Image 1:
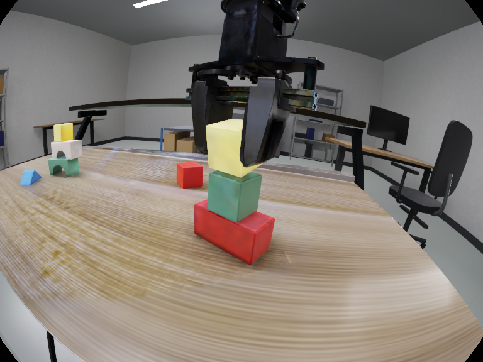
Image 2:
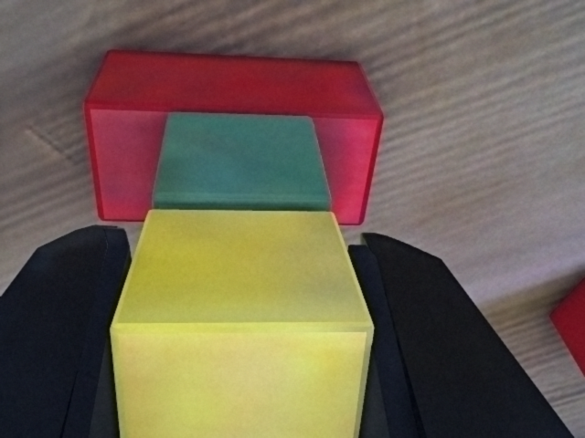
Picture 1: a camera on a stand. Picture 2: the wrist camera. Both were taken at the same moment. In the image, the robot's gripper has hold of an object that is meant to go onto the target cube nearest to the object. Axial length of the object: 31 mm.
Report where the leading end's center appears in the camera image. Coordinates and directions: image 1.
[236, 165]
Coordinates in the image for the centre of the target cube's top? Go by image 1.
[236, 173]
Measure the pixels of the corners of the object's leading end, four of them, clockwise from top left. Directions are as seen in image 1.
[208, 167], [232, 155], [263, 163], [241, 178]
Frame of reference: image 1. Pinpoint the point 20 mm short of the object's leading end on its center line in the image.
[236, 138]
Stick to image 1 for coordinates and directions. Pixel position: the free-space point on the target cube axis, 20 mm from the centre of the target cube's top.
[238, 146]
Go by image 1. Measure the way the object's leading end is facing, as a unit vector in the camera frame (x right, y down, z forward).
[0.01, 0.88, 0.47]
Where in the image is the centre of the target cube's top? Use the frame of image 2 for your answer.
[241, 267]
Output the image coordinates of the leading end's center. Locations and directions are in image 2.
[241, 288]
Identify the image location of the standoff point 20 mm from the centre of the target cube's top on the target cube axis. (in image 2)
[243, 358]
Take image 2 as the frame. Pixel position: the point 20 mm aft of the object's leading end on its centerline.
[242, 367]
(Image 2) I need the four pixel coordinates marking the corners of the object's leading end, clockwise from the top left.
[147, 207], [334, 209], [321, 357], [156, 359]
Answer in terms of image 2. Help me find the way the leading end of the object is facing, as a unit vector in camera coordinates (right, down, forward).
[-0.08, -0.43, 0.90]
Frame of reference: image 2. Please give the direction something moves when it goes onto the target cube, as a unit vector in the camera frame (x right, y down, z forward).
[-0.08, -0.60, 0.80]
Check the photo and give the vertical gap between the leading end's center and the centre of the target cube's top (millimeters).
6
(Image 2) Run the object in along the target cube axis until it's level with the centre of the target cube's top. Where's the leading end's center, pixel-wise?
[240, 264]
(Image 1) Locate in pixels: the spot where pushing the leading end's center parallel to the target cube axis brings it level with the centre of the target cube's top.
[235, 173]
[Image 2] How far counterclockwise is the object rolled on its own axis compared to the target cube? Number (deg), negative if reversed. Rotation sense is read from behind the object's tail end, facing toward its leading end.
0
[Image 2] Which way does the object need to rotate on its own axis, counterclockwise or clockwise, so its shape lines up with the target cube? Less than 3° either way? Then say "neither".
neither
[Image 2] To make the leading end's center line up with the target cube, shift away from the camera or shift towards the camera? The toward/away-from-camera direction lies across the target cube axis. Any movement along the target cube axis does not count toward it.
Away
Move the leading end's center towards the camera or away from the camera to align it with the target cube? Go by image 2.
Away
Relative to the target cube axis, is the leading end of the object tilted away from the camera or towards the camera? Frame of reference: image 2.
Away
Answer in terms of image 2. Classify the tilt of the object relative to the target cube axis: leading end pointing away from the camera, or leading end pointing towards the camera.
Away
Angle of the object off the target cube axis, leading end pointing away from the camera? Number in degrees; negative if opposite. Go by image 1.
10
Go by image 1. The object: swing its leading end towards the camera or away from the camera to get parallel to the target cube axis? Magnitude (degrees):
10° towards
